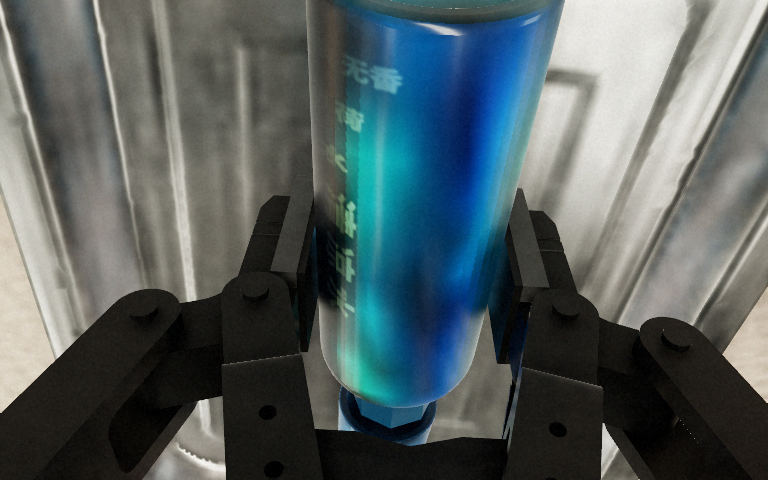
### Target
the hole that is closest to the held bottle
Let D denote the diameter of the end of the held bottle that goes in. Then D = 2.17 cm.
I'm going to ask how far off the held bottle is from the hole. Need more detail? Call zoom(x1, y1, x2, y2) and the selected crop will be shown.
zoom(240, 140, 570, 470)
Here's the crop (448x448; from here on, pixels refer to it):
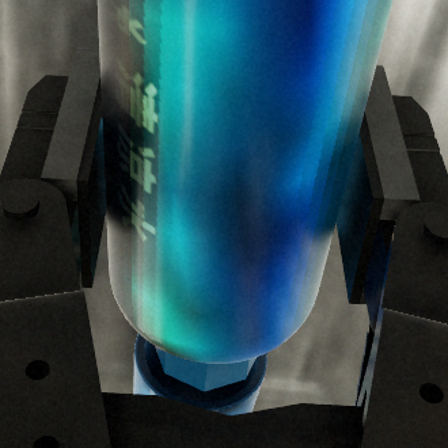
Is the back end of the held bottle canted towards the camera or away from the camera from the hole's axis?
towards
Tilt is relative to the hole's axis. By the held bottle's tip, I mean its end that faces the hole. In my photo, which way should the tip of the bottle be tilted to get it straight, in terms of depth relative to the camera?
Toward the camera
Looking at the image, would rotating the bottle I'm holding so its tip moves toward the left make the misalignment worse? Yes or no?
No
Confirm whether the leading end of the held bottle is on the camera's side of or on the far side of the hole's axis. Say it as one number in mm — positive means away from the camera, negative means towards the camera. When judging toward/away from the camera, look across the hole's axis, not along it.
-1.6
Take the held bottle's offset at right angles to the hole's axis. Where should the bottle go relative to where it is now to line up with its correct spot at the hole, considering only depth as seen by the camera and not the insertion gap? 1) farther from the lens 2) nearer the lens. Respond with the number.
1
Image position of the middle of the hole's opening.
(201, 352)
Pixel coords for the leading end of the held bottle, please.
(207, 340)
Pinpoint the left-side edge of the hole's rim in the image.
(144, 341)
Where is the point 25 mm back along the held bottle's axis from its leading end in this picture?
(214, 271)
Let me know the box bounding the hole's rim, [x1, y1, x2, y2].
[144, 307, 256, 401]
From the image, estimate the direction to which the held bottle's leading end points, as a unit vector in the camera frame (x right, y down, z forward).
[-0.05, 0.70, 0.72]
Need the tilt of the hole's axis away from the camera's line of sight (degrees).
37
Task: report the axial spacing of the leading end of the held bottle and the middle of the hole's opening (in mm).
6.3
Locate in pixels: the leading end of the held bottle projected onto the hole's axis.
(204, 334)
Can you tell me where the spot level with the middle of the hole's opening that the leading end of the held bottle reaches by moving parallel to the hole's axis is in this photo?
(203, 358)
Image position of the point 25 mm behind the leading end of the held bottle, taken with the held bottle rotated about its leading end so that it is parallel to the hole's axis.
(221, 260)
